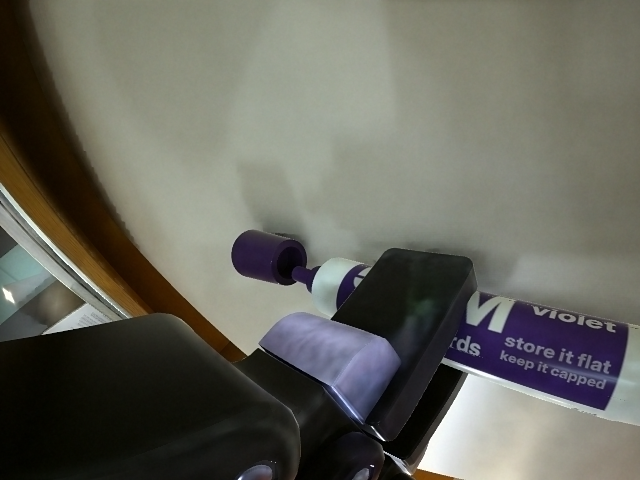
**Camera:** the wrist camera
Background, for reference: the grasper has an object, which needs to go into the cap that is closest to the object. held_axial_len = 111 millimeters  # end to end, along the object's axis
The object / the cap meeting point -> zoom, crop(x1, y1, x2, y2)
crop(260, 200, 370, 310)
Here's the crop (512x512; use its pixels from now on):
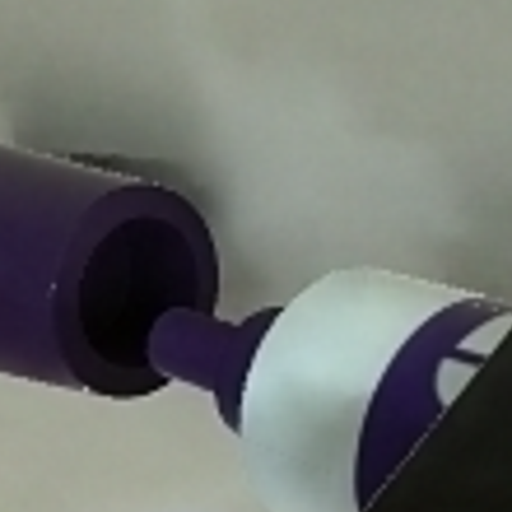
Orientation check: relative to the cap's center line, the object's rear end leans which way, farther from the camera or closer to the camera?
Closer
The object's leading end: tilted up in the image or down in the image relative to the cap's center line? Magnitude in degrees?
Up, 2.7 degrees
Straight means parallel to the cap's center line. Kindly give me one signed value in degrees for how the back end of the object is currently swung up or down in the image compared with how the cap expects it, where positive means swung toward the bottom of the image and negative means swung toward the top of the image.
+2.7°
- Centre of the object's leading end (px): [159, 335]
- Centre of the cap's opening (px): [140, 292]
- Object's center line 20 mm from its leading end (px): [352, 403]
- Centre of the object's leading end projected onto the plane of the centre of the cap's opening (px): [136, 329]
